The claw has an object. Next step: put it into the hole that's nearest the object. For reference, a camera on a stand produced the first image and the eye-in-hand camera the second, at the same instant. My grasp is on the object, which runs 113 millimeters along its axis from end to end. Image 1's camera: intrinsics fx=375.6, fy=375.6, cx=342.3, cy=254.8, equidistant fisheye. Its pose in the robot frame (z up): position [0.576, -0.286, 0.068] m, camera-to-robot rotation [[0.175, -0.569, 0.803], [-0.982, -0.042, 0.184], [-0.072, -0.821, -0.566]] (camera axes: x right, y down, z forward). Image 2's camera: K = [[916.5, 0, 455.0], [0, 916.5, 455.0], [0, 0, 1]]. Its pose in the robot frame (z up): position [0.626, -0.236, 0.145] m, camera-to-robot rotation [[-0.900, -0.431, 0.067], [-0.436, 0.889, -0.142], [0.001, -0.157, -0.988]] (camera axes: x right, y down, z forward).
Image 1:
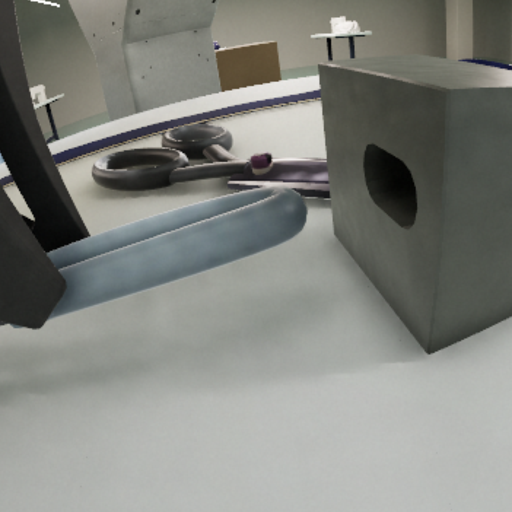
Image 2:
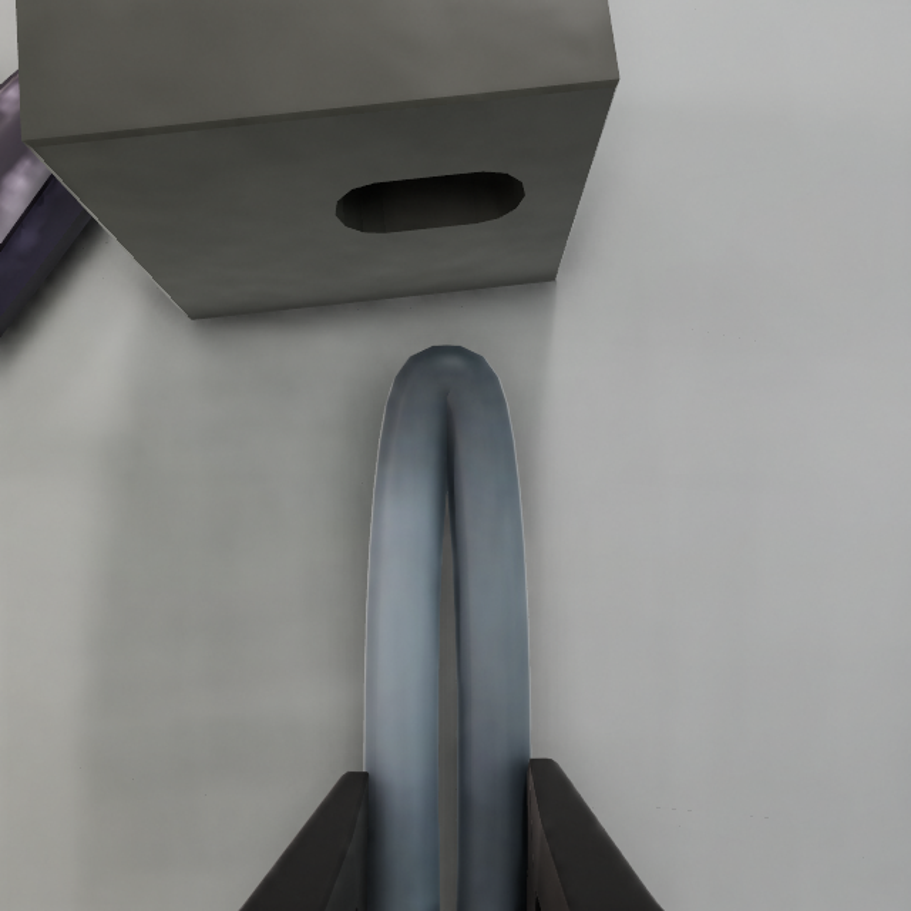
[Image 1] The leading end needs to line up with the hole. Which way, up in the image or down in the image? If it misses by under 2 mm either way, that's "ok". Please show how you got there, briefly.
Leading end at (306, 206), hole at (387, 184)
Gap along the axis ≈ 18.5 mm
Pushed straight in, it lands at (387, 186)
Its miss has a component of 2.2 px down in the image
Scale that way ≈ 4.59 px/mm
Offset = 2.2 / 4.59 = 0.5 mm
Final answer: ok

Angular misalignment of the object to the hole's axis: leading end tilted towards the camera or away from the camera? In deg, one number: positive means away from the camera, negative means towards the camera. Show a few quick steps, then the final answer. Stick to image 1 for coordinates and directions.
Leading end at (306, 206)
50 mm back along its center line: (86, 271)
If it were straight, that would be at (73, 273)
The difference has a component of 11.2 px away from the camera
At about 1.76 px/mm, that's 11.2 / 1.76 = 6.4 mm
Its back end leans asin(6.4 / 50) = 7° that way, so its leading end points towards the camera
Final answer: -7

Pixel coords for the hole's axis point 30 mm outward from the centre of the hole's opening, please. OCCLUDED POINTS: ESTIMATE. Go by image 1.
(250, 218)

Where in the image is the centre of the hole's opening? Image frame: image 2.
(430, 204)

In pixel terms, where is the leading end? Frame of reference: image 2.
(446, 344)

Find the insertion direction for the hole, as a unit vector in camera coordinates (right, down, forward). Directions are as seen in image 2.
[-0.11, -0.98, 0.16]

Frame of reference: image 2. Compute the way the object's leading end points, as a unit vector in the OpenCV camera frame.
[0.00, -1.00, 0.09]

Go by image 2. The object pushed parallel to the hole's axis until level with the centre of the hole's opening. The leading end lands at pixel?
(430, 206)

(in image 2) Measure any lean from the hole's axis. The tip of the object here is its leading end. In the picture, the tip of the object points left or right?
right

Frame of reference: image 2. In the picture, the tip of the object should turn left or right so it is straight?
left
